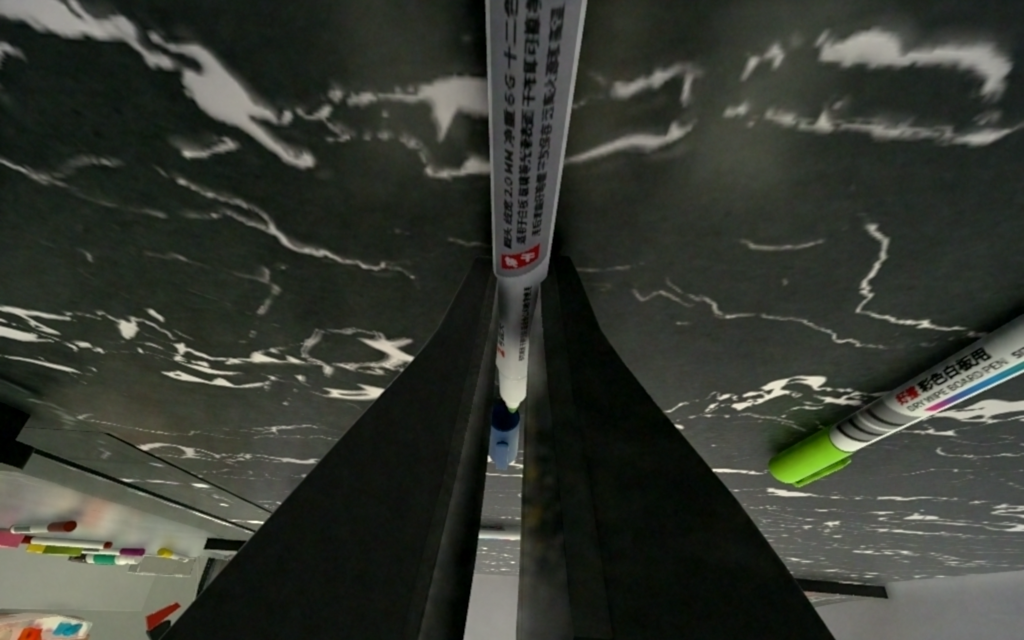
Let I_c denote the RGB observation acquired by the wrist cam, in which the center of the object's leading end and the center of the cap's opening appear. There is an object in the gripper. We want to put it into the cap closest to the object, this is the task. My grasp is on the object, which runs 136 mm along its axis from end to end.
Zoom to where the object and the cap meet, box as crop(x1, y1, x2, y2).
crop(450, 370, 550, 470)
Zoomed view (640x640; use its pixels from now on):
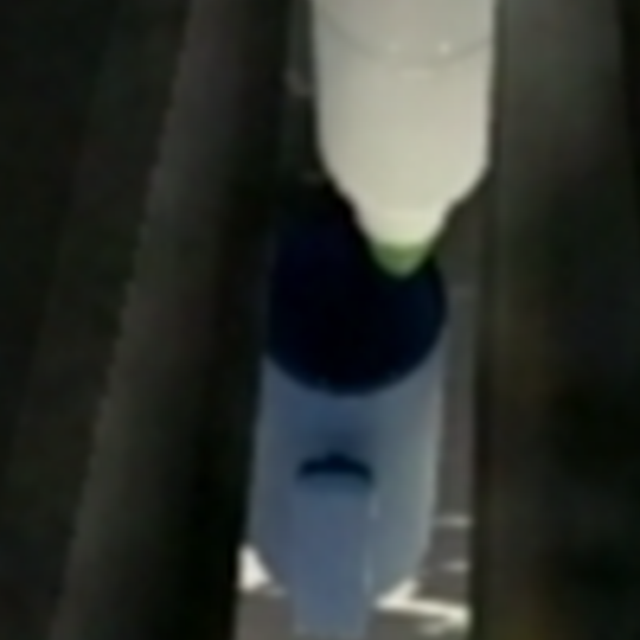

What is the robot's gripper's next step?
Move the object 2.5 mm left and 1.8 mm away from the camera. Then push it straight in.

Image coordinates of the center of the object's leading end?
(398, 261)

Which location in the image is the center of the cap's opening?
(348, 301)

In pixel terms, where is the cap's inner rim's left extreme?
(262, 296)

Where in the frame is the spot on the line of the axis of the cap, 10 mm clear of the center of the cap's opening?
(351, 231)

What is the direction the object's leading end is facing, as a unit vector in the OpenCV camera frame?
[-0.02, 0.51, 0.86]

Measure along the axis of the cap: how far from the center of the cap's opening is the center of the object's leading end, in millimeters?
10.8 mm

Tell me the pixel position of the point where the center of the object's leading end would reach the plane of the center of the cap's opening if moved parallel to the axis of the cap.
(392, 336)

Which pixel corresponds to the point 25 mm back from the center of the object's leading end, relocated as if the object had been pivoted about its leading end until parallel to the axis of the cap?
(415, 49)
